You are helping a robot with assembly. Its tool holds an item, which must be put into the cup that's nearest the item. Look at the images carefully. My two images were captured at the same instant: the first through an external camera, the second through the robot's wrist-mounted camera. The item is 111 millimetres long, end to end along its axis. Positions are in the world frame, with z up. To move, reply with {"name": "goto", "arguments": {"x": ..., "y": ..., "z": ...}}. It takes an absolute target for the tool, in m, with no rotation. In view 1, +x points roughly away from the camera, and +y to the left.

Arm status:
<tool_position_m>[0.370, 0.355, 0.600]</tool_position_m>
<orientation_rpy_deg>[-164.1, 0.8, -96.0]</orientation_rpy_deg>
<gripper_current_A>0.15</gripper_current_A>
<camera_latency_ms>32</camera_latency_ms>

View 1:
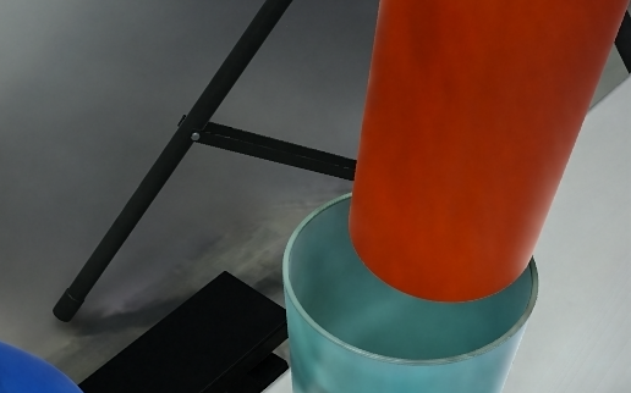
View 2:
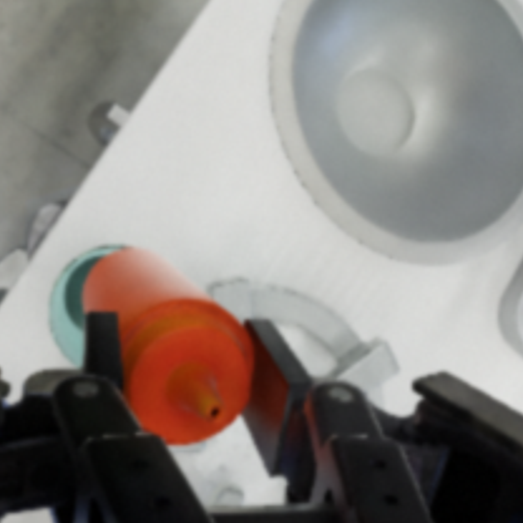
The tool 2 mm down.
{"name": "goto", "arguments": {"x": 0.370, "y": 0.355, "z": 0.598}}
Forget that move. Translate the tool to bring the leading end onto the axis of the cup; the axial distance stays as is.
{"name": "goto", "arguments": {"x": 0.364, "y": 0.360, "z": 0.600}}
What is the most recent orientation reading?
[-164.1, 0.8, -96.0]
